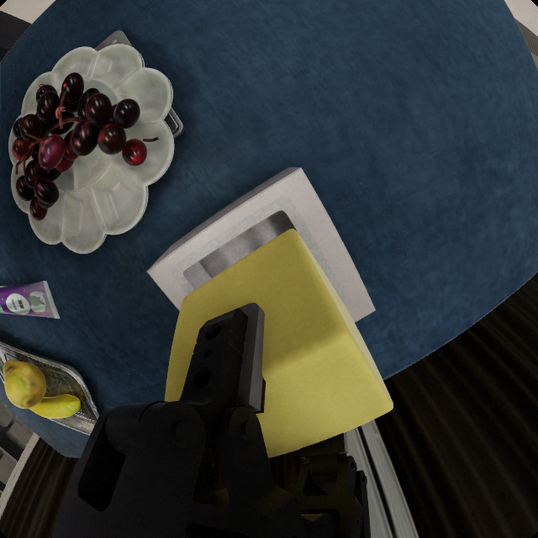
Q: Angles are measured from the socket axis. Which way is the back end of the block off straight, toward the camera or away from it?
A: Away from the camera, by 9.3°.

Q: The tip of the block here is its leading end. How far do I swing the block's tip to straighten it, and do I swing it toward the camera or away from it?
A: 9.3°, away from the camera

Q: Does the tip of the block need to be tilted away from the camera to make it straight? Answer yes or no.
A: yes

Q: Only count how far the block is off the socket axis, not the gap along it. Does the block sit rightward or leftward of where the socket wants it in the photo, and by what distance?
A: Rightward, 3.7 mm

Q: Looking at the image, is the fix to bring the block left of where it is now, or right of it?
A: The fix is to bring it left.

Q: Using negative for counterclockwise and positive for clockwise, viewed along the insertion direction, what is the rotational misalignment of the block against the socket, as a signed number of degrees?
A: -2.0°

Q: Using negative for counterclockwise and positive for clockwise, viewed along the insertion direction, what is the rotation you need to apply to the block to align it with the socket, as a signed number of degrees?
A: +2.0°

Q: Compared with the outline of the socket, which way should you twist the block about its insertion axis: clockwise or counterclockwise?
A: Twist it clockwise.

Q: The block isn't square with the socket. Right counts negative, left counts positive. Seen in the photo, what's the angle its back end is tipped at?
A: -3.4°
